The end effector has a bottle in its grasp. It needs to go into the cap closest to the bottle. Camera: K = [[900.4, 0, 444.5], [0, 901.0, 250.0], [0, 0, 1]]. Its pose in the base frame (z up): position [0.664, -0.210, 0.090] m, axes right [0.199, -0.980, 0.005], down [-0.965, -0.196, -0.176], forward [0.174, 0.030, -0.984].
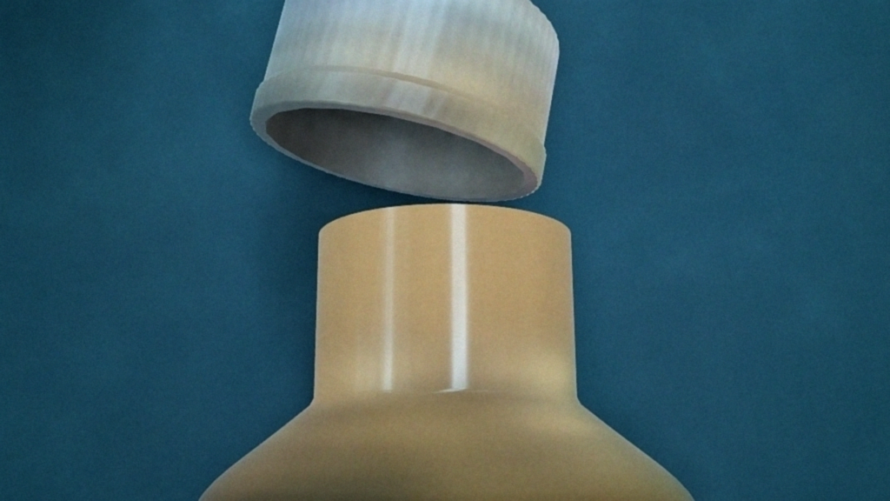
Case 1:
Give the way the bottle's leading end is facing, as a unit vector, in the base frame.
[0.98, 0.20, -0.06]
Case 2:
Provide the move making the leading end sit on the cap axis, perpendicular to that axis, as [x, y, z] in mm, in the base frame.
[0.0, 9.2, -2.1]
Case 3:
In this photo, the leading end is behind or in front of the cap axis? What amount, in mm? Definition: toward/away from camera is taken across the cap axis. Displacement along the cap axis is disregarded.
in front, 2.7 mm
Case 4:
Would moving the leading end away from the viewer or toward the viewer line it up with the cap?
away
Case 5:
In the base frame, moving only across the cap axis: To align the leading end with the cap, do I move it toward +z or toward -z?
-z
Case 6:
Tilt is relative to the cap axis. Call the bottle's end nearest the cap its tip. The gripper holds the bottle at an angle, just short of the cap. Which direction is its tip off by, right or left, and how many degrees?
Left, 11 degrees
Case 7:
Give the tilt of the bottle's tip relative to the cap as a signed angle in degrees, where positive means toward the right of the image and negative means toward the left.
-11°
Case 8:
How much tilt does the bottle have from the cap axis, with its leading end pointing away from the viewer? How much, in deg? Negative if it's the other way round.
4
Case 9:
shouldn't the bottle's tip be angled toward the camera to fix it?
yes
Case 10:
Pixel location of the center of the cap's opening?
[395, 158]
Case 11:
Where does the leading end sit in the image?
[444, 238]
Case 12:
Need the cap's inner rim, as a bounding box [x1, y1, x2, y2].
[265, 107, 525, 198]
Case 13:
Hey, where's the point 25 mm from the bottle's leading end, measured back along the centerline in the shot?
[445, 425]
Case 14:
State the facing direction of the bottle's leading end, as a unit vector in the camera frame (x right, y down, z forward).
[0.00, -0.97, 0.23]
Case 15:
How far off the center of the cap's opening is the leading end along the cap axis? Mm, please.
10.3 mm
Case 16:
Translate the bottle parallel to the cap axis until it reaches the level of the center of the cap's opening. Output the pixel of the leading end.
[459, 166]
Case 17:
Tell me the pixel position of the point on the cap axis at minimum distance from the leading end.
[379, 228]
